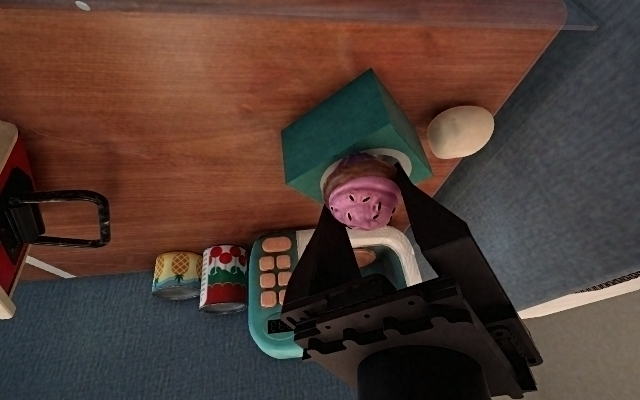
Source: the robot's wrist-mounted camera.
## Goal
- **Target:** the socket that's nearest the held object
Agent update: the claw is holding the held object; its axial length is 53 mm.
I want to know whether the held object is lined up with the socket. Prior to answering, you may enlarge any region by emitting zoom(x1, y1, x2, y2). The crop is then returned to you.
zoom(280, 50, 470, 240)
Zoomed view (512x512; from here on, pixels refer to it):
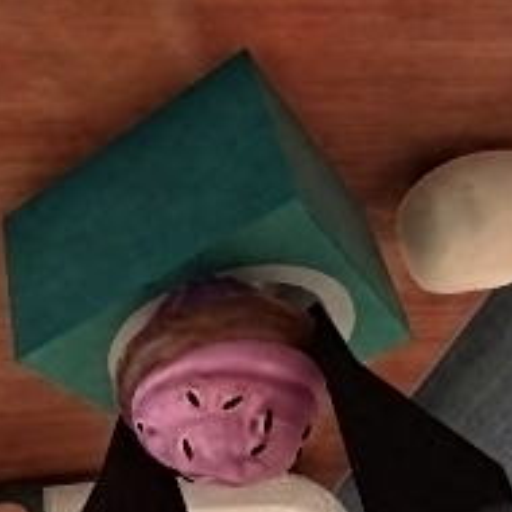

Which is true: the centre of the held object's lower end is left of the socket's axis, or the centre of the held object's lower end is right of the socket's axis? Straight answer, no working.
left

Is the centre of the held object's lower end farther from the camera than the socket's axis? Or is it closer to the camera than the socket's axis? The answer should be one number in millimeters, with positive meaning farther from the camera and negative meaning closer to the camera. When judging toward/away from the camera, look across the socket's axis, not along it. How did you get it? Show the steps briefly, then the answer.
Leading end at (208, 311), socket at (230, 347)
Gap along the axis ≈ 2.7 mm
Pushed straight in, it lands at (206, 303)
Its miss has a component of 48.5 px closer to the camera
Scale that way ≈ 2.08 px/mm
Offset = 48.5 / 2.08 = 23.3 mm
=> -23.3

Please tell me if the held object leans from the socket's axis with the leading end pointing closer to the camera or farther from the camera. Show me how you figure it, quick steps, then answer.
If it were straight, the held object would be seen about 54° from end-on
It's seen about 46° from end-on
Its rear end leans 54 - 46 = 8° closer to the camera, so its leading end points farther from the camera
=> farther

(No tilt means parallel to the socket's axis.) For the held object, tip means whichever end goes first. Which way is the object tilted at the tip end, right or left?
Right
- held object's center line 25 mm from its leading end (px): (223, 385)
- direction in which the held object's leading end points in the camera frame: [-0.07, -0.78, 0.63]
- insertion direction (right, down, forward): [-0.13, -0.85, 0.51]
